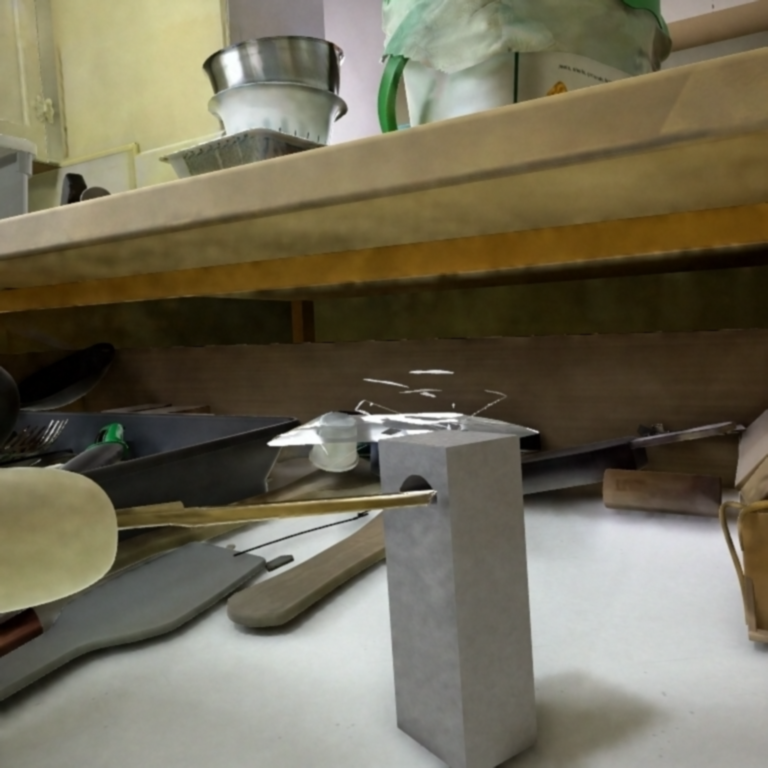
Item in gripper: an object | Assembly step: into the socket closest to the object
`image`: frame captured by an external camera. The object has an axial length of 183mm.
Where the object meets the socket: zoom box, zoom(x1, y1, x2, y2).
zoom(280, 390, 510, 620)
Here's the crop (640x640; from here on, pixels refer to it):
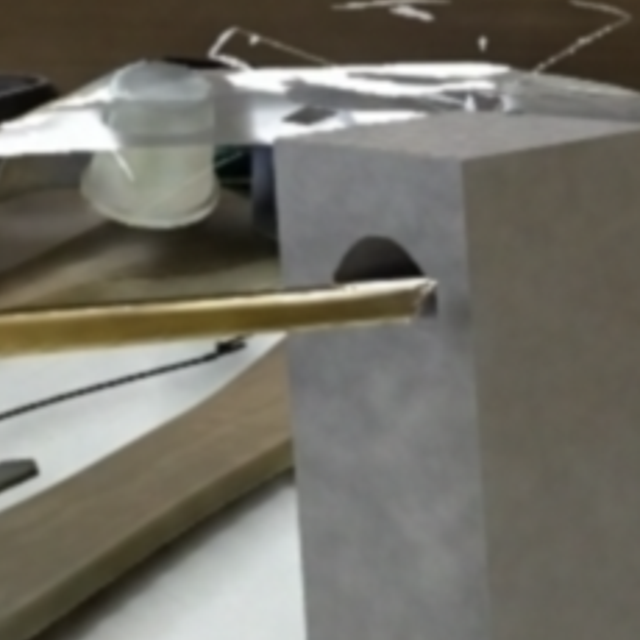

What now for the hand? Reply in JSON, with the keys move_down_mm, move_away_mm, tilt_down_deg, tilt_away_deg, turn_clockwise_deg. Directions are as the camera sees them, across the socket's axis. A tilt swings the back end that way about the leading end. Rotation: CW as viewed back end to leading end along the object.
{"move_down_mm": -1.2, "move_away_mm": 8.2, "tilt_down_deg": 3, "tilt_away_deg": 5, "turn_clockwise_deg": 0}
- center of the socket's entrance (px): (382, 279)
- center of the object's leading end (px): (433, 283)
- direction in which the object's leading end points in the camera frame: [0.79, 0.00, 0.62]
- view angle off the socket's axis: 54°
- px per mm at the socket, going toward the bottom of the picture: 12.0
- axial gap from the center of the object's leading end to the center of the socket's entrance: 1.1 mm
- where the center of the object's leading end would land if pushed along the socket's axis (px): (443, 280)
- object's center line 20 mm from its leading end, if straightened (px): (223, 329)
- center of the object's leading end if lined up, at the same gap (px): (371, 281)
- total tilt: 6°
